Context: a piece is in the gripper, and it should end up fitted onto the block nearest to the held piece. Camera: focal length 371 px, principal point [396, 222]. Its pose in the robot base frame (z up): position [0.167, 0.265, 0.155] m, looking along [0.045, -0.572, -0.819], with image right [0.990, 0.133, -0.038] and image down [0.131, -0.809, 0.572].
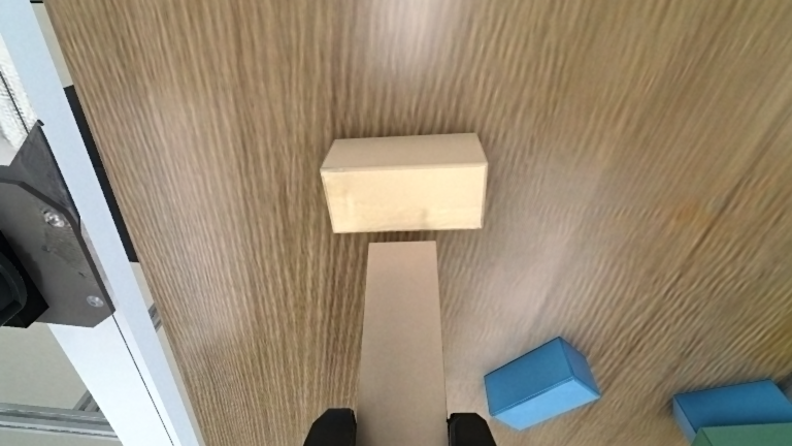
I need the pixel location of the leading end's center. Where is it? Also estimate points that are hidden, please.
[403, 255]

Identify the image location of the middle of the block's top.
[404, 201]

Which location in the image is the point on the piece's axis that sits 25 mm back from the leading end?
[403, 307]

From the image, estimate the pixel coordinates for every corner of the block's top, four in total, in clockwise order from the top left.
[318, 169], [489, 162], [483, 230], [331, 234]

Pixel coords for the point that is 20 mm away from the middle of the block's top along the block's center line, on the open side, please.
[403, 231]

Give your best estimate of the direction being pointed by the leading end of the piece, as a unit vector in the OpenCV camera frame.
[0.02, -0.73, 0.68]

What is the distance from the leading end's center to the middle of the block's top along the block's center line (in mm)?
2.5 mm

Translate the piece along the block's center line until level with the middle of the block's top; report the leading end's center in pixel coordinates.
[403, 251]

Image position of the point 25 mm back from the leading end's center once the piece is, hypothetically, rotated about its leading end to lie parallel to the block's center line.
[402, 298]

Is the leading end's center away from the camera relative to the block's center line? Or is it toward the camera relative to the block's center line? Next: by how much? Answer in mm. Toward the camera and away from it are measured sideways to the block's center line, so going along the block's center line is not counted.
away, 25.4 mm

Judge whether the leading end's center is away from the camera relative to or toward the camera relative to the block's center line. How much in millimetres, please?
away, 25.4 mm

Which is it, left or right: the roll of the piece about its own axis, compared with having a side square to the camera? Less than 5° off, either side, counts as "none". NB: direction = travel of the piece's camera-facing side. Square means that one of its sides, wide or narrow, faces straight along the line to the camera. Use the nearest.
none

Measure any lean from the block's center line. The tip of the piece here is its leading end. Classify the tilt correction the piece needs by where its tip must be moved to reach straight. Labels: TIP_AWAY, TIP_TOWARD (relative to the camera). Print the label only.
TIP_AWAY

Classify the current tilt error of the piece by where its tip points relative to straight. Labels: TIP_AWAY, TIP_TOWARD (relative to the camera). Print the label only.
TIP_TOWARD

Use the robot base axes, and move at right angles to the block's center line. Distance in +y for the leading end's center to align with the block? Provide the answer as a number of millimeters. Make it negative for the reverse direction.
+25.2

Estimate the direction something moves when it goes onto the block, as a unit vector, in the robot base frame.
[0.00, 0.00, -1.00]

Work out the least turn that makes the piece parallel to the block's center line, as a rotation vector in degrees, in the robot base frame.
[-12, -3, 0]

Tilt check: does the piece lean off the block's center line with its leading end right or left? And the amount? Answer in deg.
left, 1°
